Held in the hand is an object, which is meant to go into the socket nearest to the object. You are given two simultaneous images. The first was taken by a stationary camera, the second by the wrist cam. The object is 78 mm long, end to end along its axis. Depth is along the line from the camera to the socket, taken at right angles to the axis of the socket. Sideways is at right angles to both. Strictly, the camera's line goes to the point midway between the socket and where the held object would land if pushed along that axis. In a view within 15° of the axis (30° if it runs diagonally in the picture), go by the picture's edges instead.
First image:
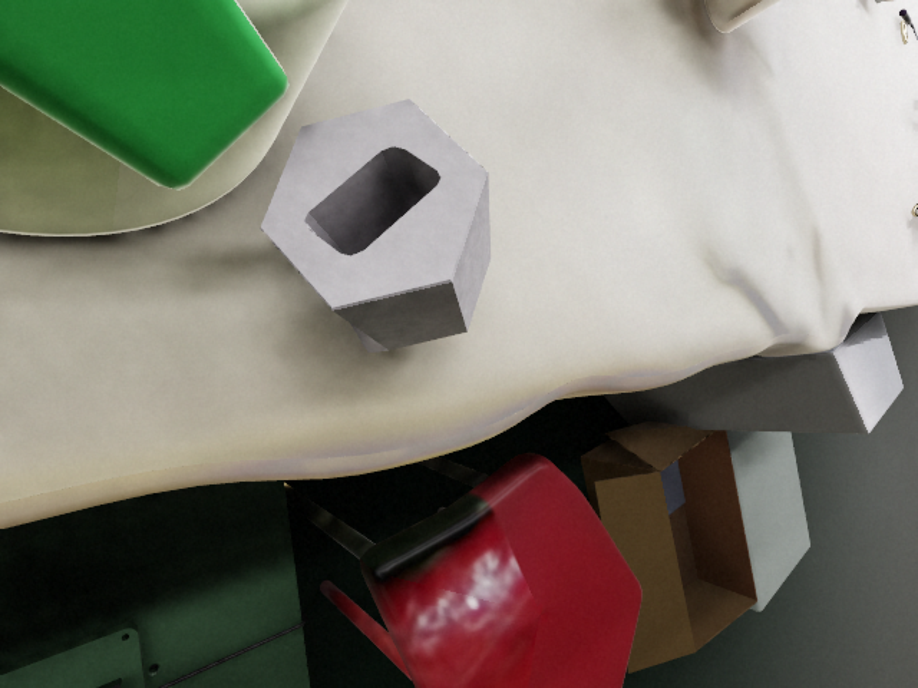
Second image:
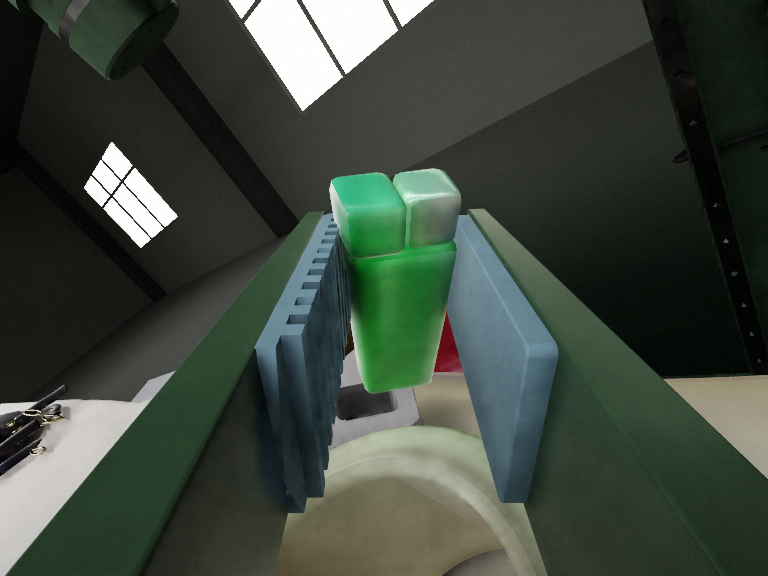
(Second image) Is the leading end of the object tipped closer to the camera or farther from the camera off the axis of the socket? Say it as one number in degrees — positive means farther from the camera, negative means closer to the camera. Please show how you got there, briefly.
Leading end at (394, 377)
50 mm back along its center line: (399, 286)
If it were straight, that would be at (383, 285)
The difference has a component of 3.8 px closer to the camera
At about 3.69 px/mm, that's 3.8 / 3.69 = 1.0 mm
Its back end leans asin(1.0 / 50) = 1° that way, so its leading end points farther from the camera
Answer: 1
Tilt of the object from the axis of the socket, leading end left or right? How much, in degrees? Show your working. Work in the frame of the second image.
Leading end at (394, 377)
50 mm back along its center line: (399, 286)
If it were straight, that would be at (383, 285)
The difference has a component of 15.5 px right
At about 4.54 px/mm, that's 15.5 / 4.54 = 3.4 mm
Its back end leans asin(3.4 / 50) = 4° that way, so its leading end points left
Answer: left, 4°
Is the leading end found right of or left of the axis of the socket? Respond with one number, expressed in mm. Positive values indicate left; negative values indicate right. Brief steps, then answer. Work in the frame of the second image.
Leading end at (394, 377), socket at (363, 399)
Gap along the axis ≈ 28.0 mm
Pushed straight in, it lands at (398, 406)
Its miss has a component of 32.0 px right
Scale that way ≈ 2.61 px/mm
Offset = 32.0 / 2.61 = 12.3 mm
Answer: -12.3
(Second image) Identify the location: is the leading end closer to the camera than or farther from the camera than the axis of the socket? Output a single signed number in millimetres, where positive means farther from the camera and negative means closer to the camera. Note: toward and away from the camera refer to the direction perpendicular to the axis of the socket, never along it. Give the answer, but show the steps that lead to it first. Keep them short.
The second image: leading end at (394, 377), socket at (363, 399)
The first image: leading end at (215, 126), socket at (372, 199)
Let g be the gap along the axis, d the offset away from the second image's camera, and s the offset to the right in the second image
s ≈ 12.3 mm
In the second image it looks 3.5 mm out along the axis: 0.36 g + 0.93 d - 0.1 s = 3.5
In the first image it looks 16.9 mm out along the axis: 0.53 g - 0.81 d - 0.23 s = 16.9
Solving: g = 28.3 mm, d = -5.9 mm
Answer: -5.9
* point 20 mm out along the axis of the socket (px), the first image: (334, 131)
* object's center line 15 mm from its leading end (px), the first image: (109, 29)
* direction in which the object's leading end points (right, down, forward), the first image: [0.15, 0.15, 0.98]
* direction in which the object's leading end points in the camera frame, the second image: [0.00, 0.58, 0.81]
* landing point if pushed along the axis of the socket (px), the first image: (305, 222)
